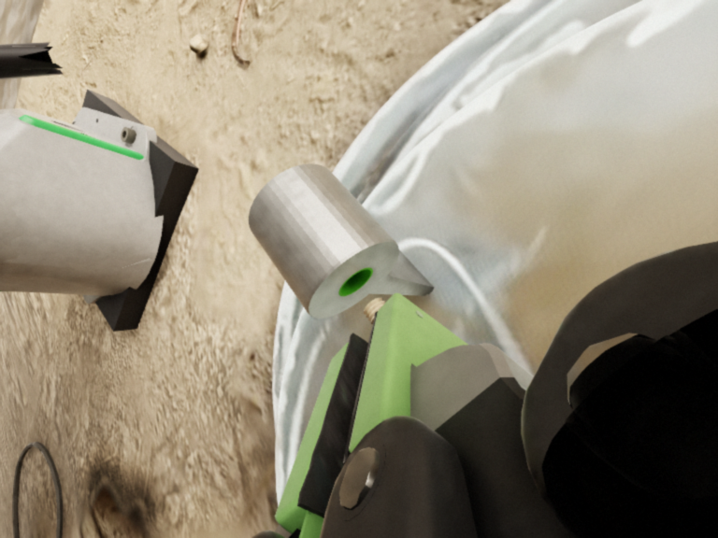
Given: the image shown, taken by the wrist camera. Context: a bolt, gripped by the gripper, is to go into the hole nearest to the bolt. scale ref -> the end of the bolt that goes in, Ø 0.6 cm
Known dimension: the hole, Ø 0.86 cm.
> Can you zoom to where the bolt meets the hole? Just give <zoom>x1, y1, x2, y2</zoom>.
<zoom>310, 230, 410, 330</zoom>
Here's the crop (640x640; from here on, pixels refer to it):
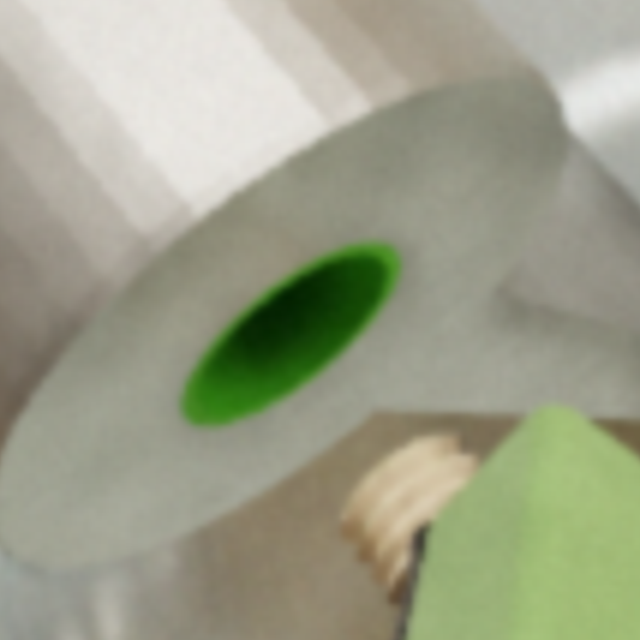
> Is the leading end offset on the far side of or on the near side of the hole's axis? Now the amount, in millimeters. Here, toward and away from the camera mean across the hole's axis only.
4.3 mm to the far side
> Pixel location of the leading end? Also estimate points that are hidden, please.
[397, 478]
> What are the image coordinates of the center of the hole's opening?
[292, 336]
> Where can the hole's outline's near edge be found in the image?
[264, 301]
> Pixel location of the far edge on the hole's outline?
[318, 368]
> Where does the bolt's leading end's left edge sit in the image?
[333, 528]
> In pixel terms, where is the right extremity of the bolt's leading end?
[460, 428]
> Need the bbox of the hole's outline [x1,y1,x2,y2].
[195, 253, 386, 416]
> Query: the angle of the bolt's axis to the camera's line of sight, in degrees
71
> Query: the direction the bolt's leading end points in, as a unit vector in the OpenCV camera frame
[-0.57, -0.70, 0.43]
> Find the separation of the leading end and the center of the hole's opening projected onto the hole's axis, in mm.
5.4
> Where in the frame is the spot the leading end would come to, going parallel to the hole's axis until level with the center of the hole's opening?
[312, 372]
